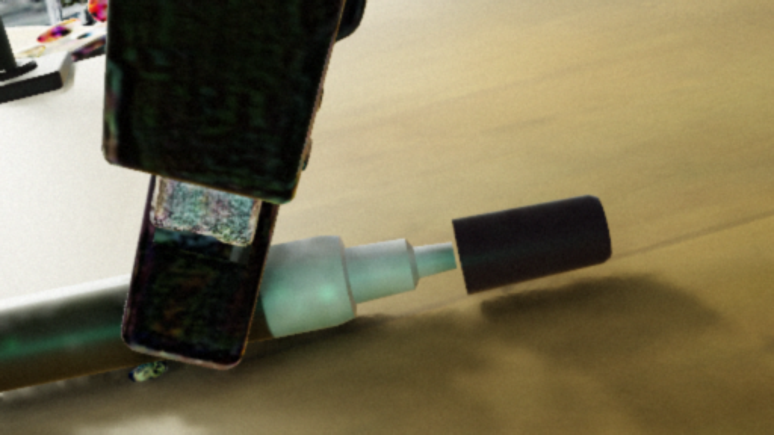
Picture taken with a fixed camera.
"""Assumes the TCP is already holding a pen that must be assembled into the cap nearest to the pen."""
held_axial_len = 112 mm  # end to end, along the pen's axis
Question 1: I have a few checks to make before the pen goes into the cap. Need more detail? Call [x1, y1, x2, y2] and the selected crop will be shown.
[280, 130, 500, 350]
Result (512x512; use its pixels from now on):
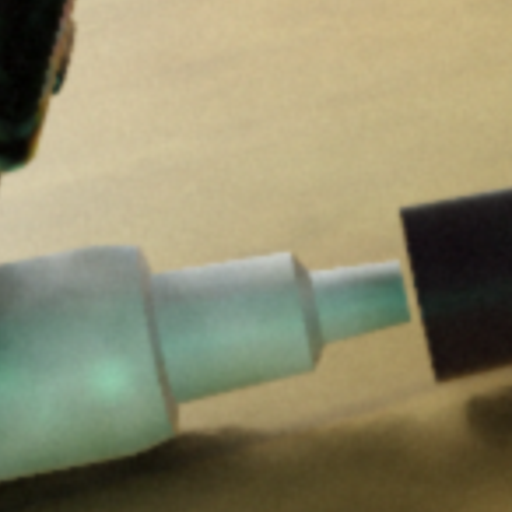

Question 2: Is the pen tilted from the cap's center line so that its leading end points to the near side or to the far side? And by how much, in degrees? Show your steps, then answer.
Leading end at [404, 291]
30 mm back along its center line: [40, 364]
If it were straight, that would be at [41, 367]
The difference has a component of 0.7 px to the near side
At about 1.8 px/mm, that's 0.7 / 1.8 = 0.4 mm
Its rear end leans asin(0.4 / 30) = 1° that way, so its leading end points to the far side
Final answer: 1 degree to the far side

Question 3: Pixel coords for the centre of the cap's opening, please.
[417, 296]

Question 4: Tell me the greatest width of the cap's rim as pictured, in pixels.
147

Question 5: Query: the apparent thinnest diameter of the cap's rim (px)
2

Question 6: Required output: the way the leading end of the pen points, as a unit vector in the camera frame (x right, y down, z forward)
[0.98, -0.20, -0.03]

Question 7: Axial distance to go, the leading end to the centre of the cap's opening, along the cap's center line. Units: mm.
0.9 mm

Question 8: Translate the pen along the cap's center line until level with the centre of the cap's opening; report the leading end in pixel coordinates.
[415, 289]
